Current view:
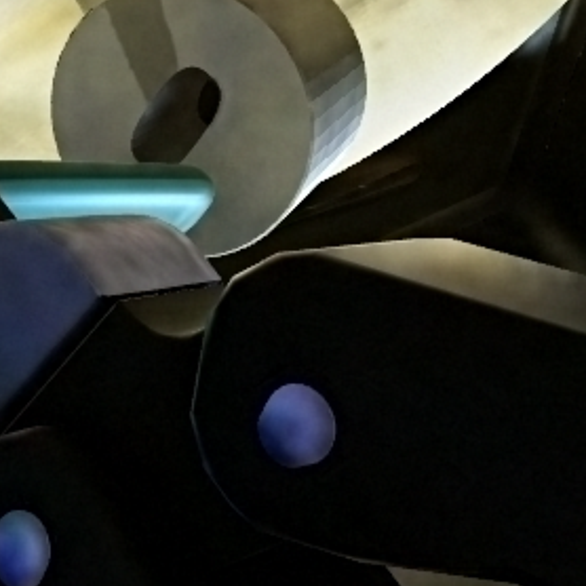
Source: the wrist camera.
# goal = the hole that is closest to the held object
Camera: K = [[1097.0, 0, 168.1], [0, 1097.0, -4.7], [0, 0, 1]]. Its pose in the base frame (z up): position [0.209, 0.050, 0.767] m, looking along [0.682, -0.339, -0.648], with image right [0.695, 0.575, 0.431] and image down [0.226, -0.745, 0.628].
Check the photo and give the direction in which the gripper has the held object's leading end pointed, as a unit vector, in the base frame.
[0.94, -0.15, -0.29]
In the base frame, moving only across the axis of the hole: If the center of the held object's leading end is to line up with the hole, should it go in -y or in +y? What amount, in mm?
+y, 7.0 mm
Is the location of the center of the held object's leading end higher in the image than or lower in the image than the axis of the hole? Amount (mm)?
lower, 12.8 mm
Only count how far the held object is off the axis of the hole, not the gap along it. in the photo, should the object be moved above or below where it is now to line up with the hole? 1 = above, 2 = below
1
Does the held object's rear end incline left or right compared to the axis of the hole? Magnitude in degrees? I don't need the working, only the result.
left, 4 degrees
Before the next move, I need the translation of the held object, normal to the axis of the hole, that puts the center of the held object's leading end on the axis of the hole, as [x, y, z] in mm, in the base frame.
[-5.8, 7.0, -10.2]
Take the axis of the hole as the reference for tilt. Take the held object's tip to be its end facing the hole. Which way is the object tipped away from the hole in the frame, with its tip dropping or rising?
dropping
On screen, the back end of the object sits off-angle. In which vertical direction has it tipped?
Up
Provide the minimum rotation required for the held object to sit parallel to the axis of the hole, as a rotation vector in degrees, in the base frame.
[4, 12, 8]
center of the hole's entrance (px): x=174, y=120
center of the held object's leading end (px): x=196, y=205
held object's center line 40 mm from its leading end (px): x=64, y=213
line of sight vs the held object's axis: 25 degrees
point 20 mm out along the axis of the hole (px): x=121, y=151
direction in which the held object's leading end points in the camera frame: [0.44, 0.14, 0.89]
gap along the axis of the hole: 2.3 mm
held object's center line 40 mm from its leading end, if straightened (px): x=80, y=297
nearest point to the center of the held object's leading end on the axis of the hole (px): x=169, y=123
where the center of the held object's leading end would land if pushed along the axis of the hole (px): x=202, y=201
